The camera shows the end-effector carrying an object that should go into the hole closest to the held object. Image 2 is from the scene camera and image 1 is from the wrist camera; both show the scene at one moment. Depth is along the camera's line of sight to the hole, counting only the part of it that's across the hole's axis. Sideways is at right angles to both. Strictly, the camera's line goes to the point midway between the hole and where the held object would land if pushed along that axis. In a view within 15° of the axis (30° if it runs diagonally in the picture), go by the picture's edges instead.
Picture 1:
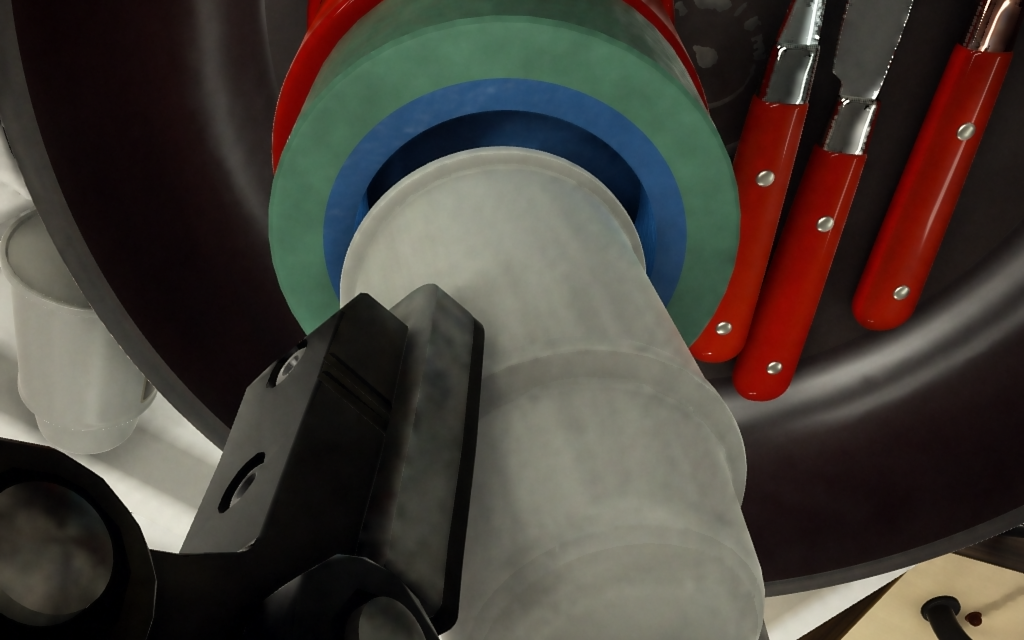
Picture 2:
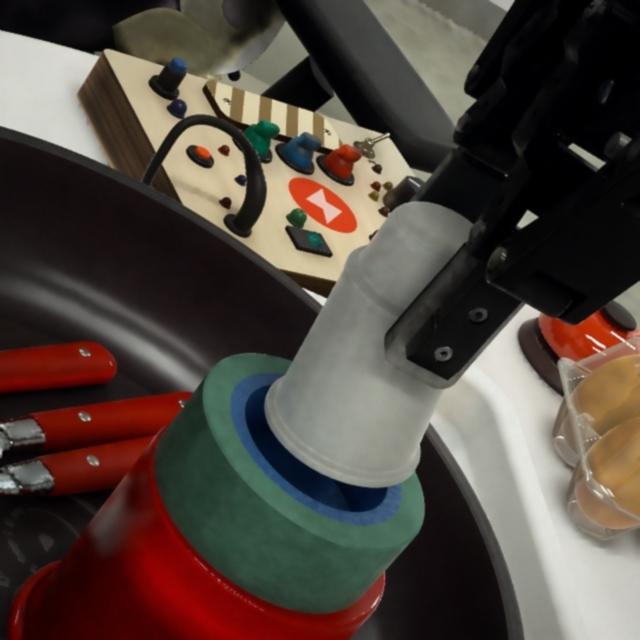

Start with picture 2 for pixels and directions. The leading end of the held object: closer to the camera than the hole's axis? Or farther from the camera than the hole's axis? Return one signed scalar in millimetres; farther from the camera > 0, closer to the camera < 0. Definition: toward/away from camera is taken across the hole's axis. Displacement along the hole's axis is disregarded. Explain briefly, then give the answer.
Picture 2: leading end at [341, 431], hole at [317, 446]
Picture 1: leading end at [494, 293], hole at [505, 253]
Let g be the gap along the axis, d the offset away from picture 2's camera, and s the offset to the right in picture 2
s ≈ 2.4 mm
In picture 2 it looks 7.6 mm out along the axis: 0.86 g + 0.51 d = 7.6
In picture 1 it looks 6.0 mm out along the axis: 0.51 g + 0.82 d + 0.25 s = 6.0
Solving: g = 7.8 mm, d = 1.7 mm
Final answer: 1.7

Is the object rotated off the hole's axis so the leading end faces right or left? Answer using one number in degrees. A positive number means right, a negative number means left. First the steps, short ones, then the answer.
Leading end at [341, 431]
50 mm back along its center line: [412, 290]
If it were straight, that would be at [444, 305]
The difference has a component of 33.8 px left
At about 3.77 px/mm, that's 33.8 / 3.77 = 9.0 mm
Its rear end leans asin(9.0 / 50) = 10° that way, so its leading end points right
Final answer: 10
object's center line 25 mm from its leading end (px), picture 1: [524, 378]
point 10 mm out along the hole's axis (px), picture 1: [506, 288]
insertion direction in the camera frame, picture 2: [-0.54, 0.70, 0.46]
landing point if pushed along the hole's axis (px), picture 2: [325, 449]
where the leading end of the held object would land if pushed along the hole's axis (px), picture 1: [494, 266]
